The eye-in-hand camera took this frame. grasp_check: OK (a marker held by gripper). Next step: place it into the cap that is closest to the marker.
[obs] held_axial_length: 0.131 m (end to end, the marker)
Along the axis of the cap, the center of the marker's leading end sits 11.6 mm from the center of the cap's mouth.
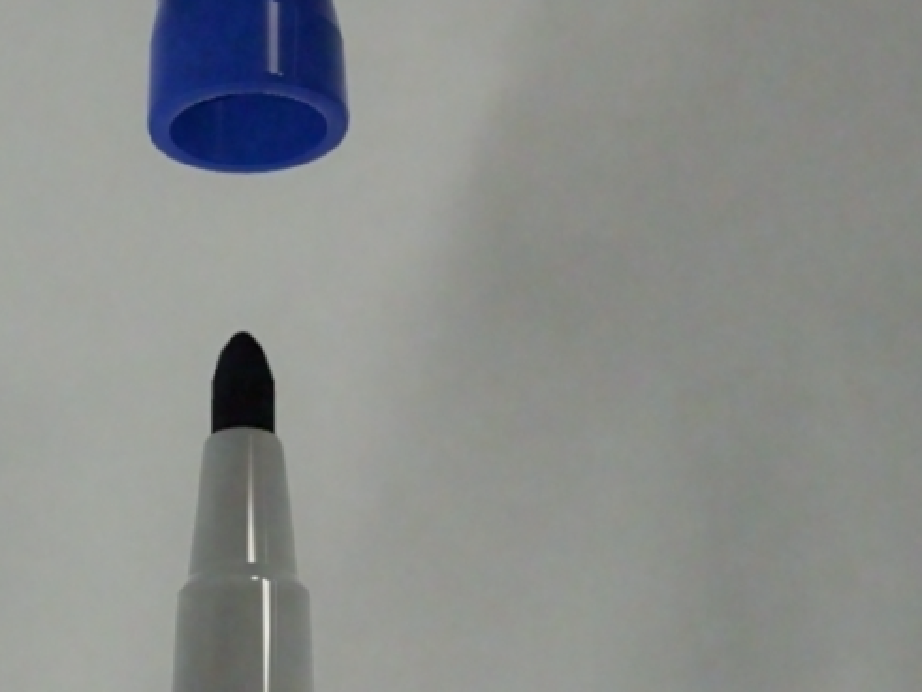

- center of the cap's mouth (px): [248, 132]
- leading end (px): [242, 333]
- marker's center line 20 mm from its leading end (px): [243, 597]
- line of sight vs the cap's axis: 64 deg
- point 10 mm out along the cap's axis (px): [252, 270]
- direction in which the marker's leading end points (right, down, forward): [0.00, -0.94, 0.35]
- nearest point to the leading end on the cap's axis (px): [252, 293]
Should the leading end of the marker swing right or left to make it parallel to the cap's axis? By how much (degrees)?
left, 1 deg
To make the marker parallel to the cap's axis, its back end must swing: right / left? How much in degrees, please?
right, 1 deg
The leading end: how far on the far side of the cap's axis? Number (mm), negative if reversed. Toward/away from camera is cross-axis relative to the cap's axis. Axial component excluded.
8.2
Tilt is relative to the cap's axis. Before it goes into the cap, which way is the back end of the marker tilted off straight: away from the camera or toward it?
The back end is tilted 9° toward the camera.
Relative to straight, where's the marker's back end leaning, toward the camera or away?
It's leaning toward the camera.
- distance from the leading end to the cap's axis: 8.2 mm
